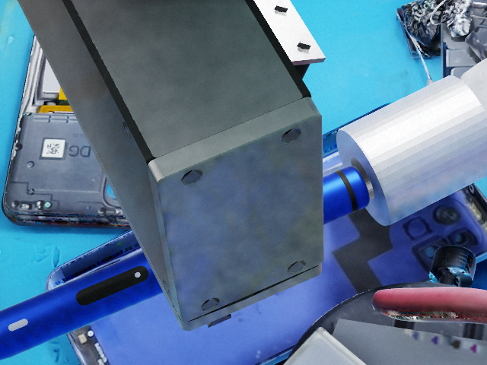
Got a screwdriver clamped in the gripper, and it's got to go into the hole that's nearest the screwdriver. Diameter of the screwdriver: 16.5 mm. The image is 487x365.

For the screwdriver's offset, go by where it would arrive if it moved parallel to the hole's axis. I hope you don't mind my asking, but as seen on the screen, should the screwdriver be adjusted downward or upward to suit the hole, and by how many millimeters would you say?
Upward, 2.0 mm
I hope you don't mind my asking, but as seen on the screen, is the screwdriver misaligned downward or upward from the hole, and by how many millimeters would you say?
Downward, 2.0 mm
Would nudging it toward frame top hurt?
No
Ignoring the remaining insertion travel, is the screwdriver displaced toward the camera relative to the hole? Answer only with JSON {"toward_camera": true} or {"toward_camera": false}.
{"toward_camera": true}
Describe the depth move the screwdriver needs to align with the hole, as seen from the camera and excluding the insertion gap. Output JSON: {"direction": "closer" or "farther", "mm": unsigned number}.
{"direction": "farther", "mm": 7.4}
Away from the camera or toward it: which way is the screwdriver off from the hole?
toward
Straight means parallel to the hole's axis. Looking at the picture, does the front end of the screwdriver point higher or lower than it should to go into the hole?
lower
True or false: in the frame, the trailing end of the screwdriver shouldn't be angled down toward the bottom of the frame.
False
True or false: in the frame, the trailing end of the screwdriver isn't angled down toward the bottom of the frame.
True
